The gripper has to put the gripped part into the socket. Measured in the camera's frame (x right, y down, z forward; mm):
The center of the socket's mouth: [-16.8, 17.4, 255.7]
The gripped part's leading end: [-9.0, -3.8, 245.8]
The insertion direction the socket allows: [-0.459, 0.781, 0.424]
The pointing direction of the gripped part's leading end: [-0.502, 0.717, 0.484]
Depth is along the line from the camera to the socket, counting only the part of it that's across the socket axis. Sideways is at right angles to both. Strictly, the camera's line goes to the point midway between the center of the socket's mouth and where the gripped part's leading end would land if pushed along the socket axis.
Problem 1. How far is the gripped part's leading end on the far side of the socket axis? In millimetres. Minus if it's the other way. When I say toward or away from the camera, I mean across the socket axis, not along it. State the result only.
0.6
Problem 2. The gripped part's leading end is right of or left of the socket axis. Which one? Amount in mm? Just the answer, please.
4.1 mm left
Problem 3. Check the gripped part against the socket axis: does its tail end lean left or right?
right
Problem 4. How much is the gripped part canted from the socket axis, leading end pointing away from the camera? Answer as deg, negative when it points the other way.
4
